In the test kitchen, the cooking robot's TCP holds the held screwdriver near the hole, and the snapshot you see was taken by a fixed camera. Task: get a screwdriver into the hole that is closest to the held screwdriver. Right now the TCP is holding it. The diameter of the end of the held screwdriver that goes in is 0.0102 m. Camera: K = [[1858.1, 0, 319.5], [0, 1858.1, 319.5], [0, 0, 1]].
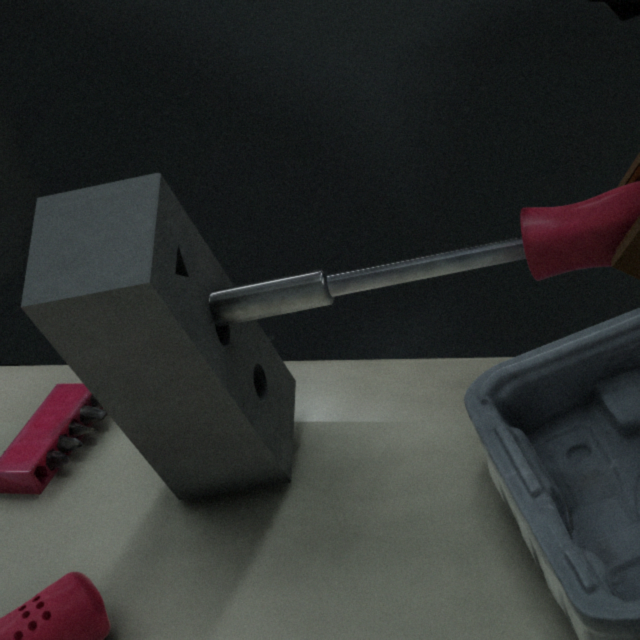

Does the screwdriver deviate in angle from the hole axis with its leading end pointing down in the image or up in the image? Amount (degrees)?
down, 1°
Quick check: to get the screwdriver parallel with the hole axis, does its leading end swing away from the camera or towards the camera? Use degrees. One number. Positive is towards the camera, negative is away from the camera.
-1
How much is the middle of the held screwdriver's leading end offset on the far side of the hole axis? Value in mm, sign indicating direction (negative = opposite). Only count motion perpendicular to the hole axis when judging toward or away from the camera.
-3.6
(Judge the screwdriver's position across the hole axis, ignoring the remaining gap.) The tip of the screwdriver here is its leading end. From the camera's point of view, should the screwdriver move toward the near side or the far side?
Toward the far side.
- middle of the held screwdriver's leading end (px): x=215, y=308
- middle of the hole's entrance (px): x=222, y=326
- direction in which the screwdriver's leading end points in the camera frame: [-0.94, 0.18, 0.28]
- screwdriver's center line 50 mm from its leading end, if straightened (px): x=388, y=276
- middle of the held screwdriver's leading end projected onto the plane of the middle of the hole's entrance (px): x=214, y=308
